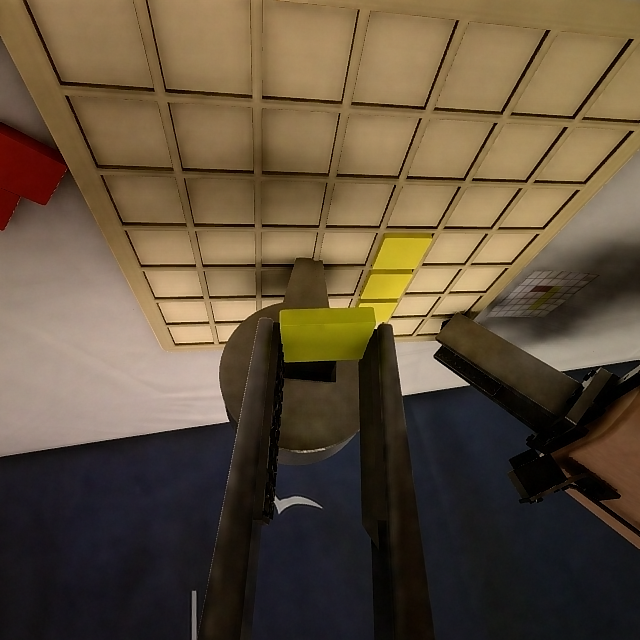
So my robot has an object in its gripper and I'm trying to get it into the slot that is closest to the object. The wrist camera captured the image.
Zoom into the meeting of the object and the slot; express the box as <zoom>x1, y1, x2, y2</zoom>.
<zoom>170, 240, 400, 470</zoom>
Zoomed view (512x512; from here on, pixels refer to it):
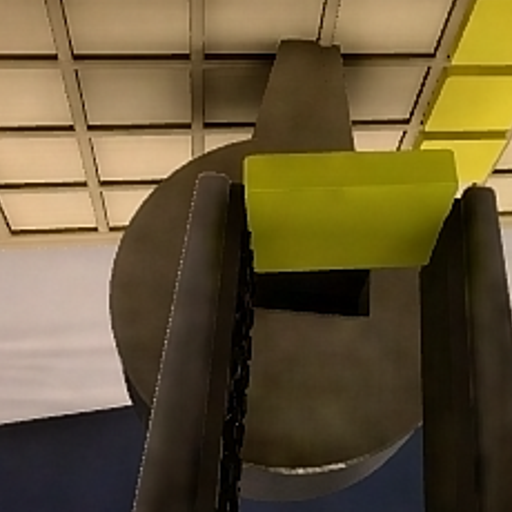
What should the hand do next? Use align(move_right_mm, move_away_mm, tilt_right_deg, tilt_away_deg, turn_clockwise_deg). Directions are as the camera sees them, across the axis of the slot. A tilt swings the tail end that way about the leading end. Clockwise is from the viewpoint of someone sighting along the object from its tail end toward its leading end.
align(-5.9, 13.3, 5, 3, 6)
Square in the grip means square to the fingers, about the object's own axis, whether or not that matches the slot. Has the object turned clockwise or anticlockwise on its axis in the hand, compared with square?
Anticlockwise
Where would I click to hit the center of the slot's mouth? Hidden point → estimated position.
[294, 285]
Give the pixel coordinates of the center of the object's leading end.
[340, 253]
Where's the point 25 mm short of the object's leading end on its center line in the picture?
[352, 169]
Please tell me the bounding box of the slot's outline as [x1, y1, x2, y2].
[213, 254, 370, 317]
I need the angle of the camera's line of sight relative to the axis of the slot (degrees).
23.4 degrees
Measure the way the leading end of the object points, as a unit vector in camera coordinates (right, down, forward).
[-0.05, 0.47, 0.88]
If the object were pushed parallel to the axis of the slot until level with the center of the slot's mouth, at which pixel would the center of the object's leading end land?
[304, 357]
